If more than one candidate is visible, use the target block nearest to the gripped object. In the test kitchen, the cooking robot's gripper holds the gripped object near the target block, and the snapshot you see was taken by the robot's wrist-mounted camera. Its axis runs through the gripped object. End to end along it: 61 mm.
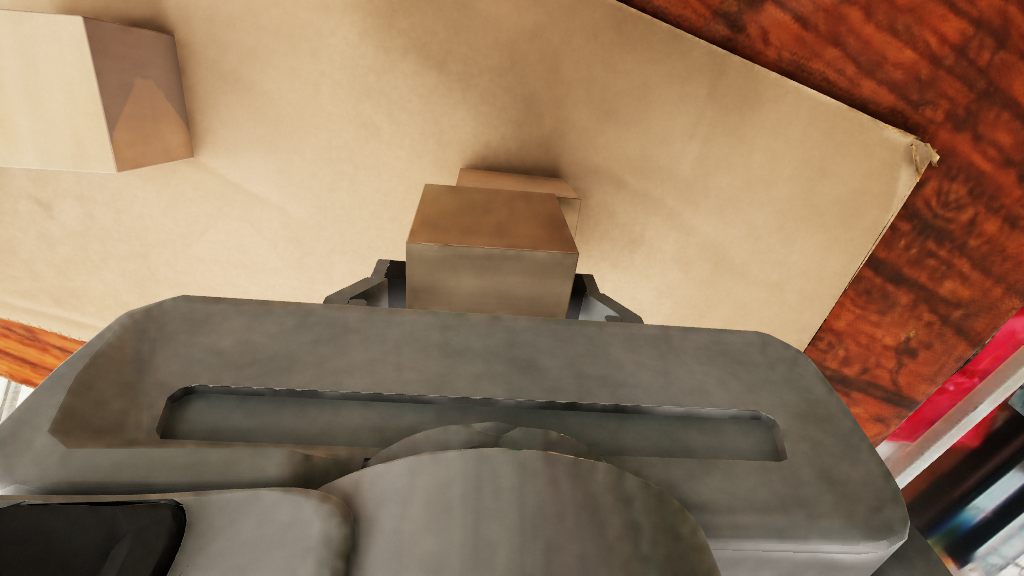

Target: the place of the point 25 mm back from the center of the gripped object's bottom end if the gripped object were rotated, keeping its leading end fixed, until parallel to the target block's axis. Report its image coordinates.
(486, 264)

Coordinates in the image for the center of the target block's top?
(512, 251)

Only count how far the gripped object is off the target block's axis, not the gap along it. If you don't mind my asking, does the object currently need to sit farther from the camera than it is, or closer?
farther

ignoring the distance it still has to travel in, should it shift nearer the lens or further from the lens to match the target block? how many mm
further from the lens, 5.5 mm

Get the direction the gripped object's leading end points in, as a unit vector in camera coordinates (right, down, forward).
[-0.06, -0.51, 0.86]

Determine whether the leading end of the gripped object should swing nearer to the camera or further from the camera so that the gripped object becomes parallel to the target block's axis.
further

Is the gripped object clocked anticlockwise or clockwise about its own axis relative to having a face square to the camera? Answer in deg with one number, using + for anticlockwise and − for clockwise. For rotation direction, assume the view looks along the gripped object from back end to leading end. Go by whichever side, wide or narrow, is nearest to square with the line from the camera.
-6

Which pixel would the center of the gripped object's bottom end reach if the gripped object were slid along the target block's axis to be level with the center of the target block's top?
(485, 244)

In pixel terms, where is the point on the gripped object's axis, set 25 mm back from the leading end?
(486, 273)

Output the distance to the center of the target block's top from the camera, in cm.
23.1 cm

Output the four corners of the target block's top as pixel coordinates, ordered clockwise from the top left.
(454, 185), (582, 198), (563, 311), (446, 302)

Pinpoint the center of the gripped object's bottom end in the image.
(485, 247)
